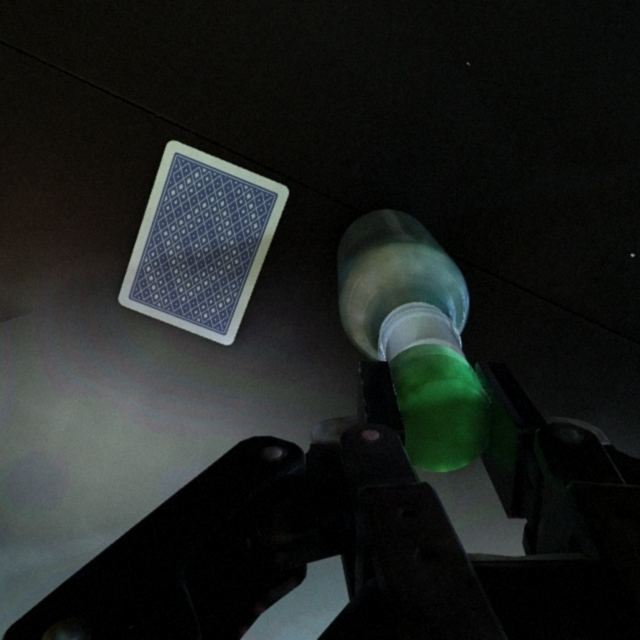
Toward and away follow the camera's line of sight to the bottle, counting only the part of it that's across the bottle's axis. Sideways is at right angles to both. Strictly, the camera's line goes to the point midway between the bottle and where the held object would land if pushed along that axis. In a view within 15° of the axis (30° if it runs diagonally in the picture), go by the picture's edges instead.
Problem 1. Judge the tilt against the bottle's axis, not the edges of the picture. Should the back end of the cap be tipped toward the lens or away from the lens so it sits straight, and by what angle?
Toward the lens, 3°
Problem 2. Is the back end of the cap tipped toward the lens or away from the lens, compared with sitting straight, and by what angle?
Away from the lens, 3°
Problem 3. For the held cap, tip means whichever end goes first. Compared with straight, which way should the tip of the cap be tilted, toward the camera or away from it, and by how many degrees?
Away from the camera, 3°
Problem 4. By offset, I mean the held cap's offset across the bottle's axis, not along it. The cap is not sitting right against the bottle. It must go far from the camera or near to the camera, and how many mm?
Near to the camera, by 2.4 mm.
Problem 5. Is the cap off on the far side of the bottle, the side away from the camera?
Yes
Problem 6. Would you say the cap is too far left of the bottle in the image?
Yes
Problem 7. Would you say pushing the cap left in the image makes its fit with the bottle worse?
Yes
